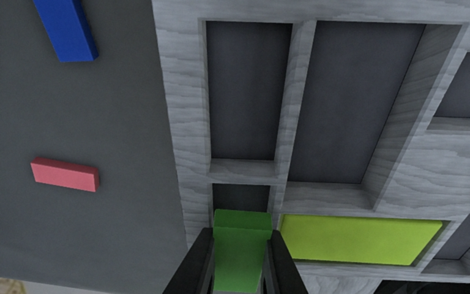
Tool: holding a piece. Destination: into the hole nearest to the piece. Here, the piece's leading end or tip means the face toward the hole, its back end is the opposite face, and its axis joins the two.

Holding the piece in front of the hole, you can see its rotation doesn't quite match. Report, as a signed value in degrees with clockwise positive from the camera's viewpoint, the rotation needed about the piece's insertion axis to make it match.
-3 degrees

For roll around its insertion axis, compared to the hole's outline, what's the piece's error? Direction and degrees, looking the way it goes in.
Clockwise 3°

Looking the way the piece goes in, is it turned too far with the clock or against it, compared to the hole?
With it

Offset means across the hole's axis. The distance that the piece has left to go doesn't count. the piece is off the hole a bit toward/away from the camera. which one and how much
away, 7 mm

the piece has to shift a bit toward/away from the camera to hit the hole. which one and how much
toward, 7 mm

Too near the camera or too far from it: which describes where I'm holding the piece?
Too far from it.

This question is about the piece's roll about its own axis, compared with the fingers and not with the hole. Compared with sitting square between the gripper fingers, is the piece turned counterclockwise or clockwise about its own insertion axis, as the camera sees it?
Clockwise
